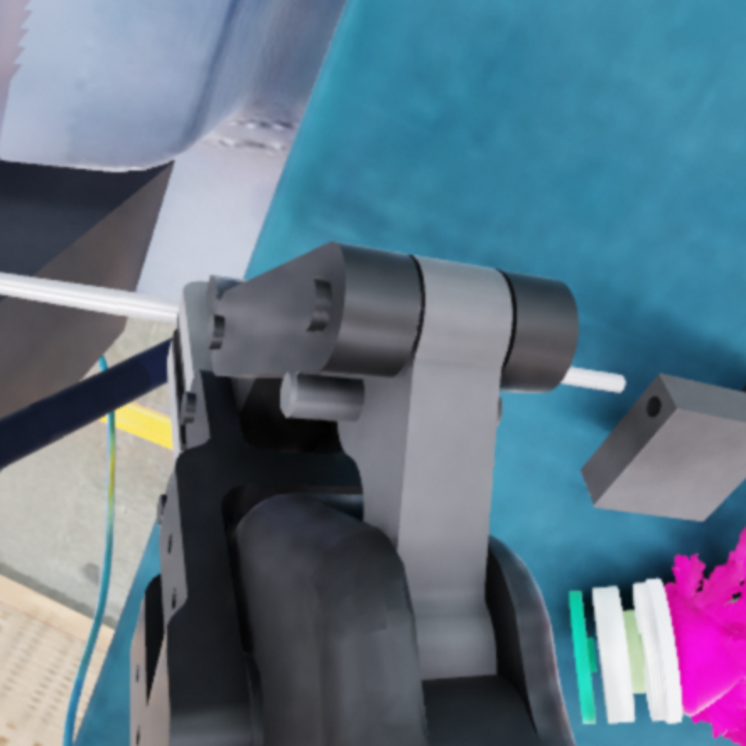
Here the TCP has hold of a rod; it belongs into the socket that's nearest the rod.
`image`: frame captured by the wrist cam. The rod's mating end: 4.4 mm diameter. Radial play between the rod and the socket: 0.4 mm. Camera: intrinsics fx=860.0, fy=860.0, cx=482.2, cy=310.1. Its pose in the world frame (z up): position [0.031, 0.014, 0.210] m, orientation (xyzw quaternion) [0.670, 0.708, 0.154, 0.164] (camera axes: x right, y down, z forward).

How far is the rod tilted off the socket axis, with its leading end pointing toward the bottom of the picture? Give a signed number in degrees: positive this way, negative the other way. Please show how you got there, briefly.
Leading end at (621, 384)
50 mm back along its center line: (437, 354)
If it were straight, that would be at (445, 346)
The difference has a component of 9.4 px toward the bottom of the picture
At about 4.43 px/mm, that's 9.4 / 4.43 = 2.1 mm
Its rear end leans asin(2.1 / 50) = 2° that way, so its leading end points toward the top of the picture
Answer: -2
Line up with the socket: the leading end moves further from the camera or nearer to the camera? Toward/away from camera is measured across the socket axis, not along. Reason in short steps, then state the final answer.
Leading end at (621, 384), socket at (653, 406)
Gap along the axis ≈ 5.9 mm
Pushed straight in, it lands at (640, 388)
Its miss has a component of 17.2 px further from the camera
Scale that way ≈ 2.57 px/mm
Offset = 17.2 / 2.57 = 6.7 mm
Answer: Nearer
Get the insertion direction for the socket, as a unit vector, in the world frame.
[0.35, 0.87, -0.34]
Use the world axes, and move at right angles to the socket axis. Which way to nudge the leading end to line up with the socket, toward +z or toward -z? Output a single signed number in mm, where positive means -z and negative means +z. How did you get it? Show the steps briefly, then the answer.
Move toward the bottom of the picture ≈ 3.9 mm, along [0.86, -0.15, 0.49]
Move further from the camera ≈ -6.7 mm, along [0.37, -0.47, -0.80]
z: 3.9 × 0.49 + -6.7 × -0.8 = 7.3 mm
Answer: -7.3
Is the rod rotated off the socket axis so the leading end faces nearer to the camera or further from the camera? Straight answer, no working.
Nearer
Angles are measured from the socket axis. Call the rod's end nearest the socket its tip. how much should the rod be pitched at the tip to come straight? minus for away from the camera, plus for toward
-4°
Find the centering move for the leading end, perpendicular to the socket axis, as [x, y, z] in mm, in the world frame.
[0.8, 2.5, 7.2]
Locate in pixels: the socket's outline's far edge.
(647, 405)
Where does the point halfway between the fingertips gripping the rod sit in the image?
(233, 341)
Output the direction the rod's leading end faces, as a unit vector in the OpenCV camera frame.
[0.90, 0.17, 0.39]
